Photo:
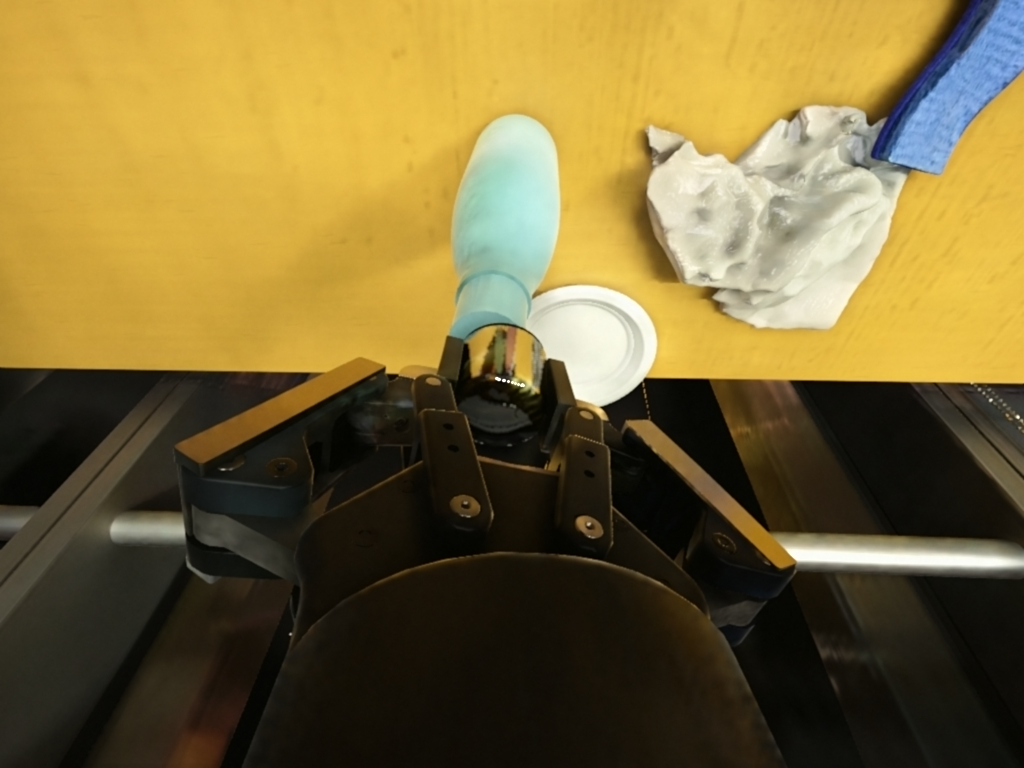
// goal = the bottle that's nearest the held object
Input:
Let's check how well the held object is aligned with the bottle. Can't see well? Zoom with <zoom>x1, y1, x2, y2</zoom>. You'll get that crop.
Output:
<zoom>410, 250, 610, 450</zoom>
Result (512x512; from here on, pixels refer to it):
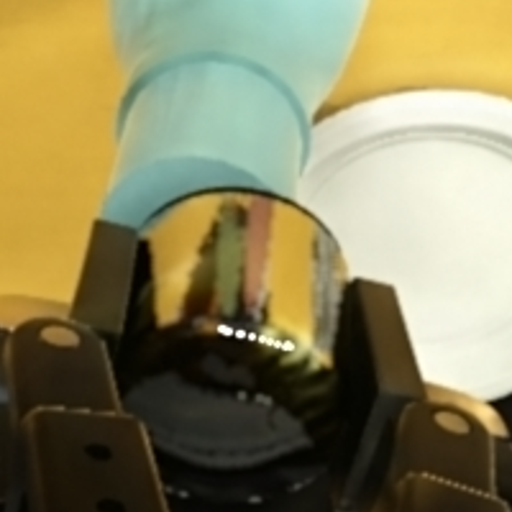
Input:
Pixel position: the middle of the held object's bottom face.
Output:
[236, 276]
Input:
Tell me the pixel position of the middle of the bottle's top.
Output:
[195, 240]
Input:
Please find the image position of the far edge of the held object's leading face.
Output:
[224, 356]
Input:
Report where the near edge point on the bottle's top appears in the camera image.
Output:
[205, 157]
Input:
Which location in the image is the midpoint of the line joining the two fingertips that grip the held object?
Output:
[229, 306]
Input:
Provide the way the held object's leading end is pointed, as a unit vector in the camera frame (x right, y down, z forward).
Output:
[0.05, -0.66, 0.75]
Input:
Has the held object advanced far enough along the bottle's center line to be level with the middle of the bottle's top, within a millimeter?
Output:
No
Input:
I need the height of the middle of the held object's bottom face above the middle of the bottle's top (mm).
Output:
3 mm
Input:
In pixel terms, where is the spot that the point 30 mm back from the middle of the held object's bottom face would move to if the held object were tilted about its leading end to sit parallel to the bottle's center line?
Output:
[222, 405]
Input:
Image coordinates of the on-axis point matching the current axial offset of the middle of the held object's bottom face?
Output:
[194, 250]
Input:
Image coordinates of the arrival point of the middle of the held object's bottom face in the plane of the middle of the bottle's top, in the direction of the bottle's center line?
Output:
[237, 266]
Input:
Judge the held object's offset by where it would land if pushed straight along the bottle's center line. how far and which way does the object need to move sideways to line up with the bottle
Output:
7 mm left
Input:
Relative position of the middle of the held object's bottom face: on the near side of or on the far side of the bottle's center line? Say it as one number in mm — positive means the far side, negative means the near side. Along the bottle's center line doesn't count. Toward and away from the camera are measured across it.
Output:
+4
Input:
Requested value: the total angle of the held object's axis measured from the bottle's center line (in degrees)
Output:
0 deg
